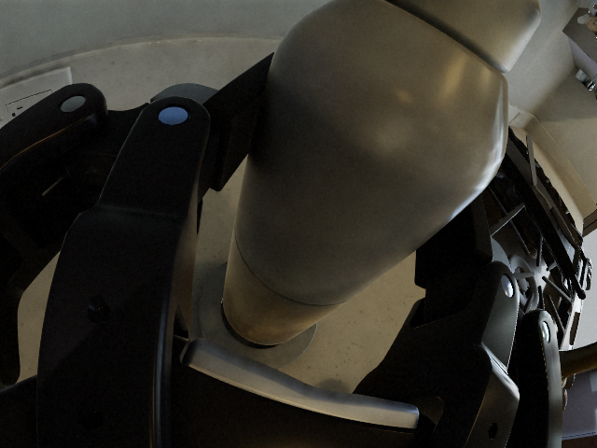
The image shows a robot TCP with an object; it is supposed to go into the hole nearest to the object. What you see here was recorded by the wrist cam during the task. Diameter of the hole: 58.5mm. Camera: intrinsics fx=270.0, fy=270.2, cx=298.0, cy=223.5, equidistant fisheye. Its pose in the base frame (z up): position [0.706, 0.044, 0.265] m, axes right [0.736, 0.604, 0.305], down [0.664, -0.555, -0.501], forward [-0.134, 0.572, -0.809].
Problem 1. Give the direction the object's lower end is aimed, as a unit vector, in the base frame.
[0.04, -0.03, -1.00]

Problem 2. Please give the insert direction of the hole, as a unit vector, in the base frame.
[0.00, 0.00, -1.00]

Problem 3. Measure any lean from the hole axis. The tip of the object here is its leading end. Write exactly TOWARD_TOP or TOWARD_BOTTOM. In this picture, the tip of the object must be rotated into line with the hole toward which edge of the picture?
TOWARD_TOP

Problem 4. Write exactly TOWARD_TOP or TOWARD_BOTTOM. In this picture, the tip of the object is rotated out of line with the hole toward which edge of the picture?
TOWARD_BOTTOM

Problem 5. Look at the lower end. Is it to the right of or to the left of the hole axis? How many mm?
1 mm left

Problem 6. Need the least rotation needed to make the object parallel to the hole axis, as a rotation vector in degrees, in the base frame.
[2, 2, 0]

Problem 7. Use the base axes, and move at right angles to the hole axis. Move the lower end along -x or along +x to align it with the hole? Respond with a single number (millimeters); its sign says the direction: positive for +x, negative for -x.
0

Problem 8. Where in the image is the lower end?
(266, 302)

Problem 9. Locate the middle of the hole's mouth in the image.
(260, 309)

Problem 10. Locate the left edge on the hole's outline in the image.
(220, 305)

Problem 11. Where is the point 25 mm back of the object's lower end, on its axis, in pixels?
(274, 289)

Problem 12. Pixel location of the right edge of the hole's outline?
(298, 312)

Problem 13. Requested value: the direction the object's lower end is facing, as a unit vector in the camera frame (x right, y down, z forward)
[-0.29, 0.55, 0.78]

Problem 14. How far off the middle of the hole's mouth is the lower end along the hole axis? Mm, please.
Can't tell exactly at this size: about 21 to 42 mm. A closer look would help.

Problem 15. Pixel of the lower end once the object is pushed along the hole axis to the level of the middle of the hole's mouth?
(259, 310)
